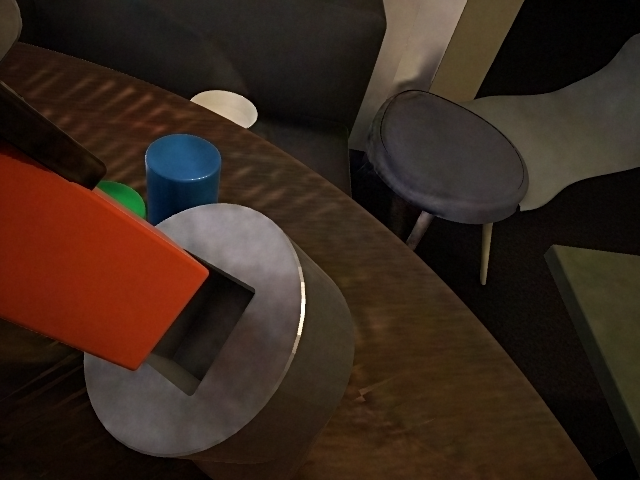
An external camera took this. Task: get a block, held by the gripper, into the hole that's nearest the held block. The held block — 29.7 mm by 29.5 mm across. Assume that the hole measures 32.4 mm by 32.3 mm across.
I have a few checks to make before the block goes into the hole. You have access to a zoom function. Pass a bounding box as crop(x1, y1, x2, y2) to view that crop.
crop(0, 110, 370, 480)
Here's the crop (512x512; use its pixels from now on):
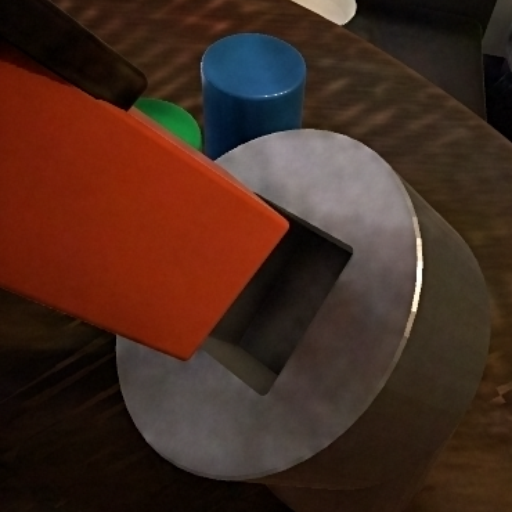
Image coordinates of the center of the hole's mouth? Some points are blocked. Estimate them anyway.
(256, 285)
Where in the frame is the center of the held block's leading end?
(209, 258)
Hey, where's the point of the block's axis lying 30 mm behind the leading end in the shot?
(67, 180)
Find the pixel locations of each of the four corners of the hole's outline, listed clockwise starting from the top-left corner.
(250, 189), (356, 249), (264, 398), (164, 319)
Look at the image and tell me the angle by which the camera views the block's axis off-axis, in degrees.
57 deg
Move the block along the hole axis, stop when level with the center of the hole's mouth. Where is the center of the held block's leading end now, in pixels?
(251, 279)
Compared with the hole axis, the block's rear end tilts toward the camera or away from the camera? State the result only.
away
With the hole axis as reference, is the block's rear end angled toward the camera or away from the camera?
away
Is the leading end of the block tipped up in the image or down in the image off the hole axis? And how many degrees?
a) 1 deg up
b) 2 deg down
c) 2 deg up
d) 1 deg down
b
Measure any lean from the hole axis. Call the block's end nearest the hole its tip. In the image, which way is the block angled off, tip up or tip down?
Tip down
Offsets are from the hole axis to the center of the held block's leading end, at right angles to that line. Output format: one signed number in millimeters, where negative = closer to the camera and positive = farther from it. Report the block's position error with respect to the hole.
2.1
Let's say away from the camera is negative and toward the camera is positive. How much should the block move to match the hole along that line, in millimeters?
+2.1 mm
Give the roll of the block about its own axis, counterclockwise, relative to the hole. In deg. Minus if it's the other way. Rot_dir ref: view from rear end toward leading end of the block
-6
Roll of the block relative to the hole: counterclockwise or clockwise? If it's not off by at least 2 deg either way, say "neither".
clockwise
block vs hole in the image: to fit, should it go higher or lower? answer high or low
low
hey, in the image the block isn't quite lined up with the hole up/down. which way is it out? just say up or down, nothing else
up
